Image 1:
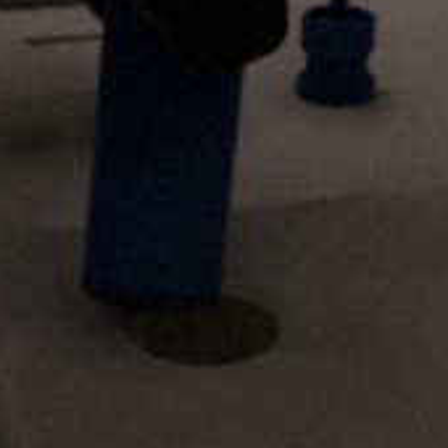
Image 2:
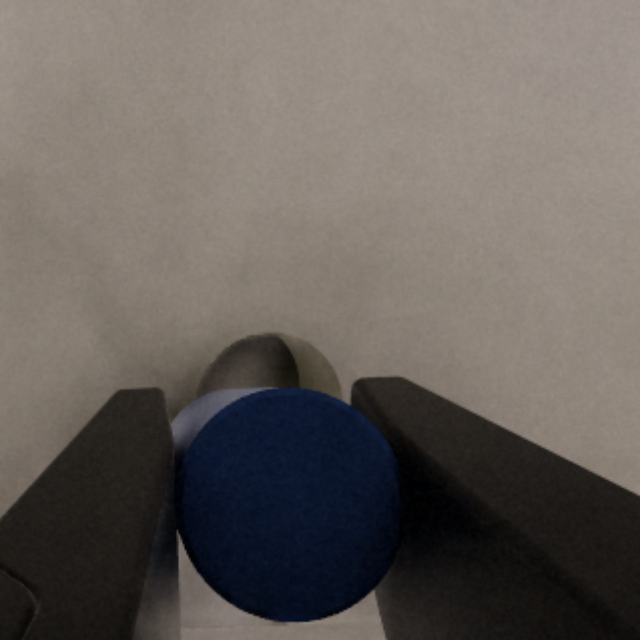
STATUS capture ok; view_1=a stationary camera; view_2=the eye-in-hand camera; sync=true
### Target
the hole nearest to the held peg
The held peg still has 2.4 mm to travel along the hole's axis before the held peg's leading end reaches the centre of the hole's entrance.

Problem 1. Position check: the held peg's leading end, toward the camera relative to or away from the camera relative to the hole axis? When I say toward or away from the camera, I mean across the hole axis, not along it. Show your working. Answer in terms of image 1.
Image 1: leading end at [150, 297], hole at [205, 328]
Image 2: leading end at [234, 464], hole at [269, 410]
Let g be the gap along the axis, d the offset away from image 1's camera, and s the offset to the right in image 1
s ≈ -6.3 mm
In image 1 it looks 3.5 mm out along the axis: 0.88 g + 0.47 d + 0.01 s = 3.5
In image 2 it looks -0.4 mm out along the axis: 0.37 g - 0.9 d - 0.22 s = -0.4
Solving: g = 2.5 mm, d = 3.0 mm
Answer: away
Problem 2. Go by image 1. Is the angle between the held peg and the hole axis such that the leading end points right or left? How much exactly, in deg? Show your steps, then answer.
Leading end at [150, 297]
20 mm back along its center line: [167, 124]
If it were straight, that would be at [147, 134]
The difference has a component of 19.3 px right
At about 9.1 px/mm, that's 19.3 / 9.1 = 2.1 mm
Its rear end leans asin(2.1 / 20) = 6° that way, so its leading end points left
Answer: left, 6 deg
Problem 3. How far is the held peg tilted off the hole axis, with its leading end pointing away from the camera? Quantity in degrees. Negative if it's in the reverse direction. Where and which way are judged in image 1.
-15
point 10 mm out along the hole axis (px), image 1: [205, 248]
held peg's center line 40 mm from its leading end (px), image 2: [277, 494]
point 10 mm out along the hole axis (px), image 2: [302, 429]
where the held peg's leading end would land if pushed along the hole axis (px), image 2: [228, 459]
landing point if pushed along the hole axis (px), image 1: [150, 316]
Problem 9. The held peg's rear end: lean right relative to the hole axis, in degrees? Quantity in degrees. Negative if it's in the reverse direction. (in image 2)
-13
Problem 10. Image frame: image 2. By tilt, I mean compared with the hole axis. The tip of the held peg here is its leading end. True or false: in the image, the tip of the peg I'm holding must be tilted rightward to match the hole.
False
